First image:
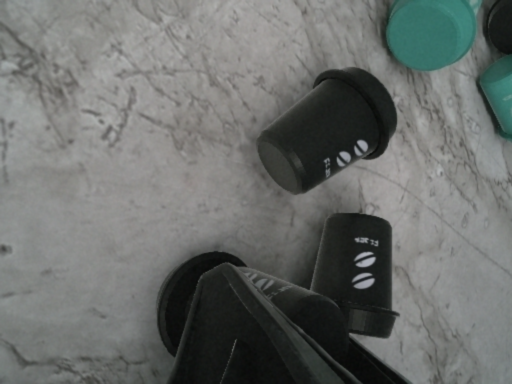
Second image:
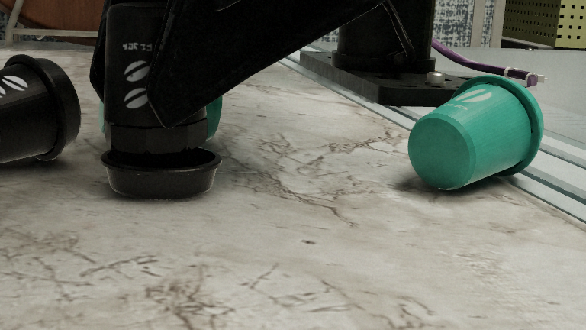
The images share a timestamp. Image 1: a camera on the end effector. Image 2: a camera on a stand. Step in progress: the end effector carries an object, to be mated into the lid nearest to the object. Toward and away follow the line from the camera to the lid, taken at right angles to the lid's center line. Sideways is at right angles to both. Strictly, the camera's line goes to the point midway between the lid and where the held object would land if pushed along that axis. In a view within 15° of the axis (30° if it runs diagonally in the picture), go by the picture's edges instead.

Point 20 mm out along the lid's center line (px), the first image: [248, 327]
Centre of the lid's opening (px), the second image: [161, 155]
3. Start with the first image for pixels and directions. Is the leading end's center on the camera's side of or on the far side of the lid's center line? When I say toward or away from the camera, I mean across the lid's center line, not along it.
Far side
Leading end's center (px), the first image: [226, 313]
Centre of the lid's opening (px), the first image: [212, 309]
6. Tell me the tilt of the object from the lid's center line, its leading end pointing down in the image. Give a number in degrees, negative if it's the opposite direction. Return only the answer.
3
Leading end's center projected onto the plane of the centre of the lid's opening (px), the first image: [219, 310]
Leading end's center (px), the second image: [156, 141]
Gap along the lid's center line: 4 mm
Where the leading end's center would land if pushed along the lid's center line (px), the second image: [156, 153]
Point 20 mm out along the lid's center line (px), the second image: [162, 90]
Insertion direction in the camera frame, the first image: [-0.59, -0.05, 0.81]
